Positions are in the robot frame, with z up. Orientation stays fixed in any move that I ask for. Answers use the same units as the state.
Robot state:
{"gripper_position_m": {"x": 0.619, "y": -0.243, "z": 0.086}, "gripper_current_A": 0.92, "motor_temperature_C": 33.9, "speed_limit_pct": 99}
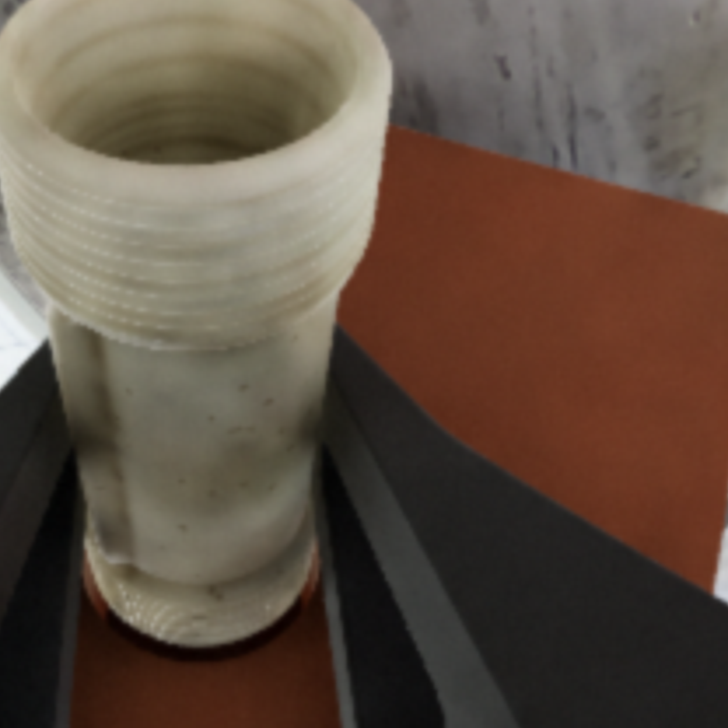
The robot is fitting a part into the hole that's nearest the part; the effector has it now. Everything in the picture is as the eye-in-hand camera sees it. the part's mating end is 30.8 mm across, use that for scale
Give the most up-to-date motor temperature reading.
33.9 C

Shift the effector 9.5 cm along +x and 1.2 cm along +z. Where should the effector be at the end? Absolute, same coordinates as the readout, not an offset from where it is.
{"x": 0.714, "y": -0.243, "z": 0.098}
